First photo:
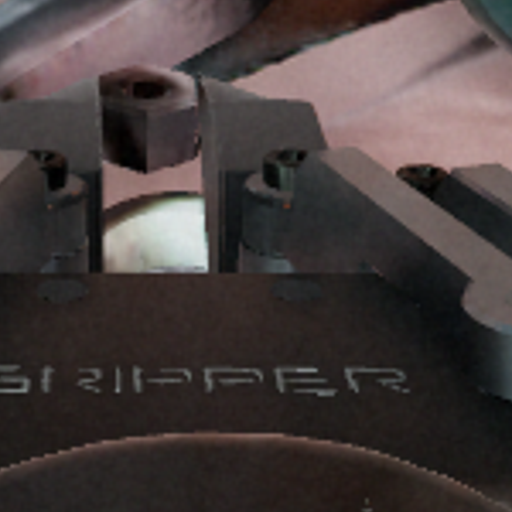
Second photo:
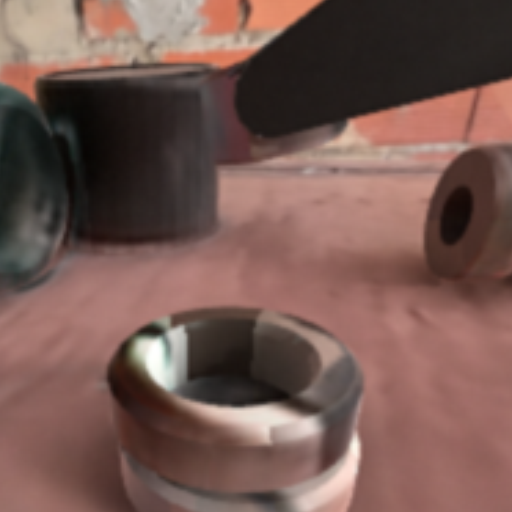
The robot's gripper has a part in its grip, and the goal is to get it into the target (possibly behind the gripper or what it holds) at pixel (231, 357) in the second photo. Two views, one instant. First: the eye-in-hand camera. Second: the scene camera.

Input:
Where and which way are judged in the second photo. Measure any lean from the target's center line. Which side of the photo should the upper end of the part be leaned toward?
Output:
The right.
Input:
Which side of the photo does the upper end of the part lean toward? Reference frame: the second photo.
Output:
The left.
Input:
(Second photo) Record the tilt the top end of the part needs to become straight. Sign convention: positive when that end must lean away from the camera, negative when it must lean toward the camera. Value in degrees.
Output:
-6°
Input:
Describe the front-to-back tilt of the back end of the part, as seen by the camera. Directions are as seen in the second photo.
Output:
Leaning away from the camera
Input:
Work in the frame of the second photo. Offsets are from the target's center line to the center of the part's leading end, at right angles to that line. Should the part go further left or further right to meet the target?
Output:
left
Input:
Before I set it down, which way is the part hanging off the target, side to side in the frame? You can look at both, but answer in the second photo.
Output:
Right
